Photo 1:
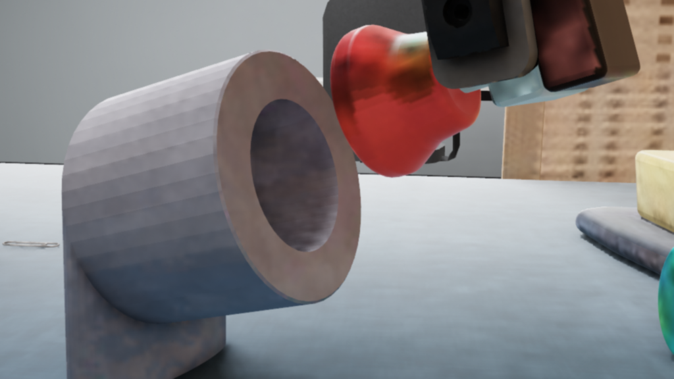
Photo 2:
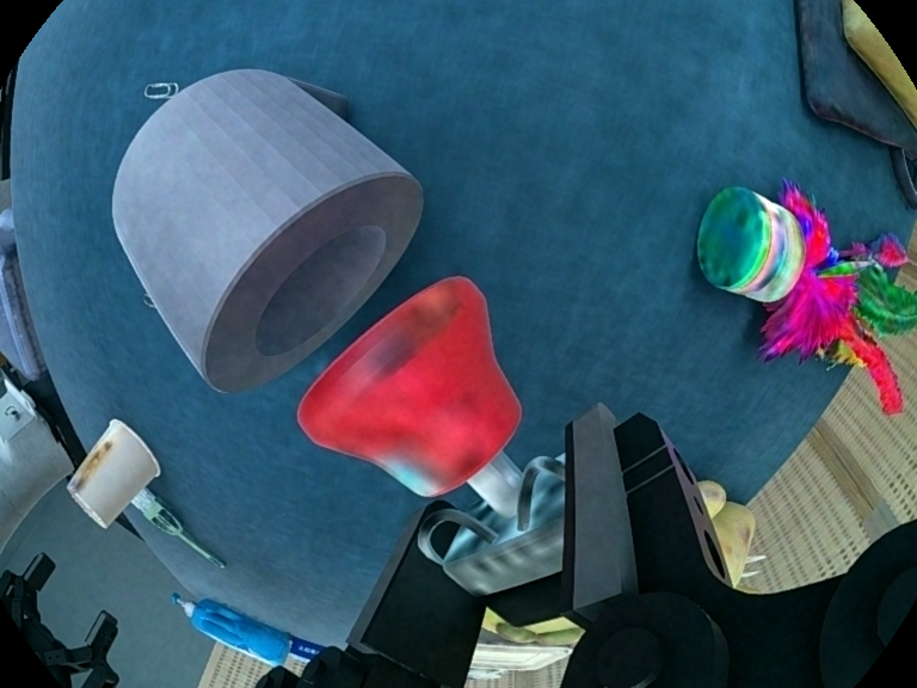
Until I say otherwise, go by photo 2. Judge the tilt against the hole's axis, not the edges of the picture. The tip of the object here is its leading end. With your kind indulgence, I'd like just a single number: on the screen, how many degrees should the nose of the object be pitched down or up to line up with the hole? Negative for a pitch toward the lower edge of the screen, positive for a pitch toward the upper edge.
-5°
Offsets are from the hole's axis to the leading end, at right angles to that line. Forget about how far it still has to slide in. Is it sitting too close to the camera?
Yes
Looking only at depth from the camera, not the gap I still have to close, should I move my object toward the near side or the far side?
Toward the far side.
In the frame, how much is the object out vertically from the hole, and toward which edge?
1 mm, toward the top edge
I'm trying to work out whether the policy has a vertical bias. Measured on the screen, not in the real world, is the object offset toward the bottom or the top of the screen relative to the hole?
Top
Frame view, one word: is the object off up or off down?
up
